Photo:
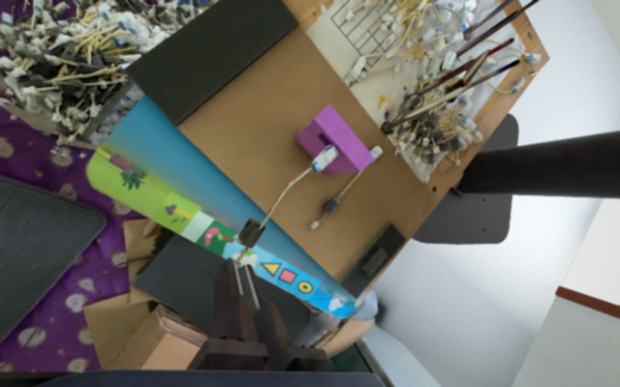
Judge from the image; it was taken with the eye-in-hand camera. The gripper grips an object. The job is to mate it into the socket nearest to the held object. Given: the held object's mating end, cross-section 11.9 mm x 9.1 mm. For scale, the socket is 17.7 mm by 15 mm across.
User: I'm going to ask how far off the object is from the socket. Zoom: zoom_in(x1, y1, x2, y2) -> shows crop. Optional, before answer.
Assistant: zoom_in(280, 100, 380, 200)
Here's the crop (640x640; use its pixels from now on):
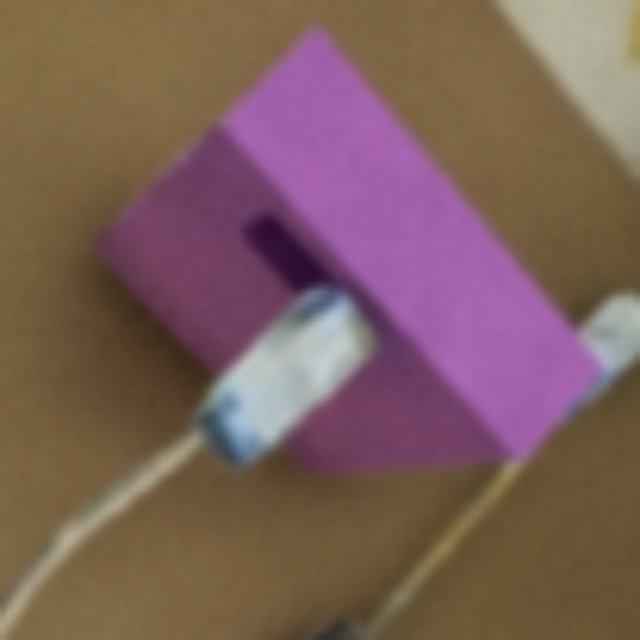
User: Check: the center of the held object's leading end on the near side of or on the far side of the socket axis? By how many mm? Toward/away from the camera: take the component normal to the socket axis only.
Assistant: Unclear from this view: probably between 7 mm to the near side and 3 mm to the far side. A closer look or another angle would help.
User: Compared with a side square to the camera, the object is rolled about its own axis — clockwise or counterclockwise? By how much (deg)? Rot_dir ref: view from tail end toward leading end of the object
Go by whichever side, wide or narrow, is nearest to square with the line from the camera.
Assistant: Hard to tell from this view: probably between 26° clockwise and 11° counterclockwise. A closer look or another angle would help.
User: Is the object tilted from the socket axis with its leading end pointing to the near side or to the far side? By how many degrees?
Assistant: far side, 1°
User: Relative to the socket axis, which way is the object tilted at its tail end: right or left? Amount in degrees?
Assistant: 0°
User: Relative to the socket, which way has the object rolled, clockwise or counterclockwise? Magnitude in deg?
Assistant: Can't tell exactly from this view: somewhere between 38° clockwise and 1° clockwise. I'd look again from closer, or from another side.
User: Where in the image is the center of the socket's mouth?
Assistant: [292, 263]
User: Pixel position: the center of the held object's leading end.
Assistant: [344, 314]
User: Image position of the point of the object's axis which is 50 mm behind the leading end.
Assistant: [122, 555]
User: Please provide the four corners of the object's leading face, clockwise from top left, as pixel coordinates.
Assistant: [307, 286], [338, 283], [383, 341], [351, 342]
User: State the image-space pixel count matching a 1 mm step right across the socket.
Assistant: 6.6
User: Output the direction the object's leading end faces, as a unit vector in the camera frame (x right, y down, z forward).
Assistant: [0.66, -0.74, 0.16]
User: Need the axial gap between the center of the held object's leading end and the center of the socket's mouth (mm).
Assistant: 2 mm
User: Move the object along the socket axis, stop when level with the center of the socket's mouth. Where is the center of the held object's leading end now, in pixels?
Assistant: [353, 304]
